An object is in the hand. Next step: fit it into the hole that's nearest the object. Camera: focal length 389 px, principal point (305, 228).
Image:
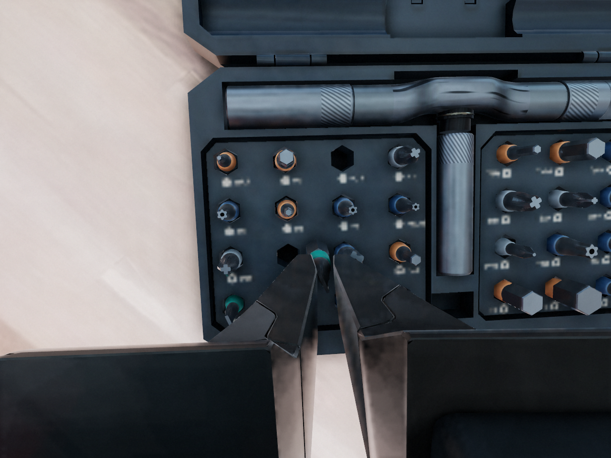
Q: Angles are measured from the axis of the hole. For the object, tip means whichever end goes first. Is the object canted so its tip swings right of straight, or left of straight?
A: Right
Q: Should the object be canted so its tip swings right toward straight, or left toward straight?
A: Left
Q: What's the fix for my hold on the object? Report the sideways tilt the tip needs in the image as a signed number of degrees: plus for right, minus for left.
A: -2°
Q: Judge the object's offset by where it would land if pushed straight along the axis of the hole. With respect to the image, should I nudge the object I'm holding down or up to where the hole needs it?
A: down
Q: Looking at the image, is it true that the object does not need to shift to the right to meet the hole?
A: Yes
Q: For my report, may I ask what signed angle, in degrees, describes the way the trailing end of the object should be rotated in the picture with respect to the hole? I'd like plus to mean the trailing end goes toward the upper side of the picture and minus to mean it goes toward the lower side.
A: +10°
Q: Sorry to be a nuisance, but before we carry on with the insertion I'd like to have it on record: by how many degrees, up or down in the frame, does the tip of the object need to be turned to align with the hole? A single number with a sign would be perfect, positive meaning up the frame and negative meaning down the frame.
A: -10°
